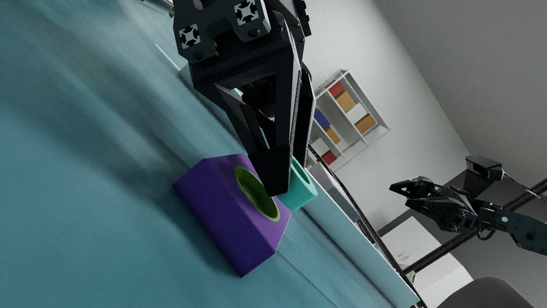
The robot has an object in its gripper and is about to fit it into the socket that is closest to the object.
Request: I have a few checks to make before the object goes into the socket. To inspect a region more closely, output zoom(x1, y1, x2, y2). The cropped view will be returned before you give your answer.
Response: zoom(200, 140, 310, 250)
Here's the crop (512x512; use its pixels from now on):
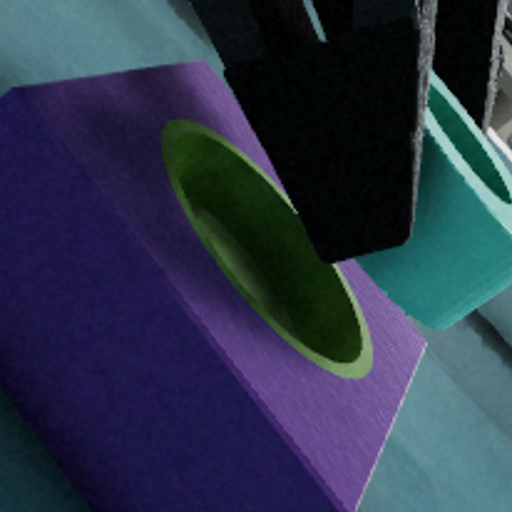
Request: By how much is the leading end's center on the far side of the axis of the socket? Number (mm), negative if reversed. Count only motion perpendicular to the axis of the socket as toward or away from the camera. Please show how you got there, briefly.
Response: Leading end at [364, 210], socket at [270, 243]
Gap along the axis ≈ 15.3 mm
Pushed straight in, it lands at [288, 270]
Its miss has a component of 2.7 px toward the camera
Scale that way ≈ 1.95 px/mm
Offset = 2.7 / 1.95 = 1.4 mm
So: -1.4
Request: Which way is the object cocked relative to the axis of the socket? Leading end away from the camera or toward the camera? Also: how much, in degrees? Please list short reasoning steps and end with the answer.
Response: If it were straight, the object would be seen about 77° from end-on
It's seen about 76° from end-on
Its tail end leans 77 - 76 = 1° toward the camera, so its leading end points away from the camera
So: Away, 1 deg
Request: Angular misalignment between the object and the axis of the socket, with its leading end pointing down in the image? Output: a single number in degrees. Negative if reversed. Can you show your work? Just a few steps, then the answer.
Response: Leading end at [364, 210]
10 mm back along its center line: [415, 173]
If it were straight, that would be at [414, 170]
The difference has a component of 2.7 px down in the image
At about 6.64 px/mm, that's 2.7 / 6.64 = 0.4 mm
Its tail end leans asin(0.4 / 10) = 2° that way, so its leading end points up in the image
So: -2
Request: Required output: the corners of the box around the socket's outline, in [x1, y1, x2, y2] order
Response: [173, 131, 362, 363]
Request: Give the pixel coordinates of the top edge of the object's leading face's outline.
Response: [281, 97]
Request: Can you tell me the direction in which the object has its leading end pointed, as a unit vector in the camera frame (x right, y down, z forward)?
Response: [-0.78, 0.59, 0.19]
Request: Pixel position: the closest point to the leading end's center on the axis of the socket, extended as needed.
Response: [345, 184]
